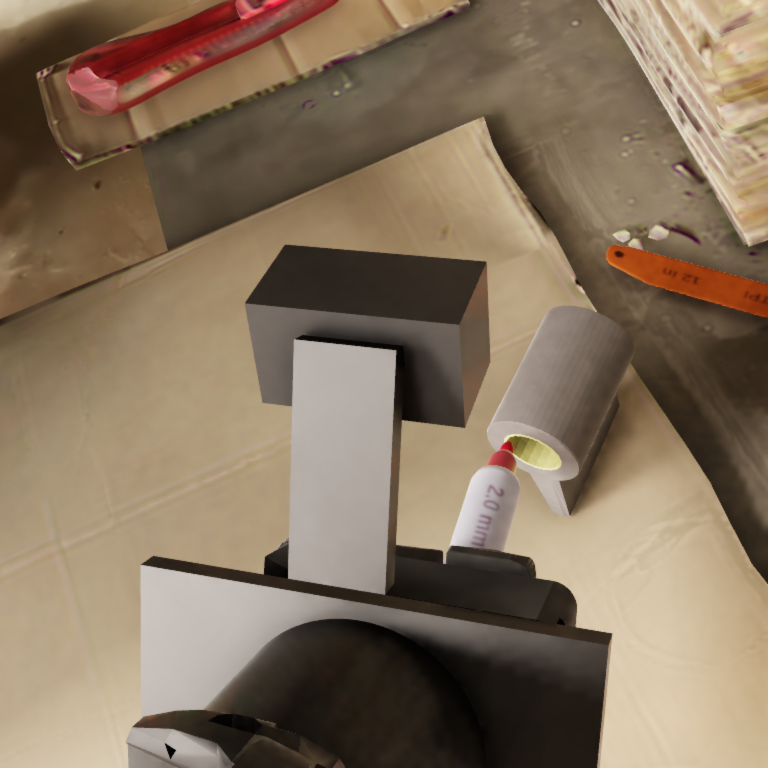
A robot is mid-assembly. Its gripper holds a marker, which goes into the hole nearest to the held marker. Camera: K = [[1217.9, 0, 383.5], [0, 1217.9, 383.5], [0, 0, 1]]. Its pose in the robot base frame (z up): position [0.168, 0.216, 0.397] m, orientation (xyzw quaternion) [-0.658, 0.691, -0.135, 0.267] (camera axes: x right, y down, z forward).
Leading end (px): (509, 442)
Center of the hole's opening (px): (532, 452)
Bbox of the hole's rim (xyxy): [506, 436, 558, 468]
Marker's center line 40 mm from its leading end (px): (480, 535)
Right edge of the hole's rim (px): (558, 464)
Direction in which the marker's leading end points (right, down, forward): [0.28, -0.67, 0.69]
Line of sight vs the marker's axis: 47°
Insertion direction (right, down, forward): [0.45, -0.79, 0.42]
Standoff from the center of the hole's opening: 3.3 mm
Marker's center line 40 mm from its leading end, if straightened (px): (457, 547)
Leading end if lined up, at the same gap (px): (528, 460)
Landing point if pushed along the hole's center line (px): (513, 434)
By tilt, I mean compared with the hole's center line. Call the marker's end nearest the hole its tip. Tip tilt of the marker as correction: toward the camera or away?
As correction, the tip should be tilted 18° toward the camera.
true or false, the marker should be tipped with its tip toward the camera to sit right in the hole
true
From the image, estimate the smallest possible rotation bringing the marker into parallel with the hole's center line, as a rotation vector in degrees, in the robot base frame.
[-7, -14, -12]
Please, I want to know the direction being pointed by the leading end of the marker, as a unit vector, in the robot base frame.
[0.94, -0.23, -0.26]
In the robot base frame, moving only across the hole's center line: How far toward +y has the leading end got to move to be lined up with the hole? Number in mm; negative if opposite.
-5.4
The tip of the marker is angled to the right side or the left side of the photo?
It is angled to the left side.
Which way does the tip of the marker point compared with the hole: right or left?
Left
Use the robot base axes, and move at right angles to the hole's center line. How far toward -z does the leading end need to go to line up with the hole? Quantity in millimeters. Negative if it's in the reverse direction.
8.1
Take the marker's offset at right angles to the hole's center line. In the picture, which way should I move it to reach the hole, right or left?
right
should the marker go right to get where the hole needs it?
yes
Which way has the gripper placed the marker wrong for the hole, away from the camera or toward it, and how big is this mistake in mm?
Toward the camera, 5.9 mm.
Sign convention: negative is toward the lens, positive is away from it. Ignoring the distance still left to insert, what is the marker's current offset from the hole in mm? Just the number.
-5.9
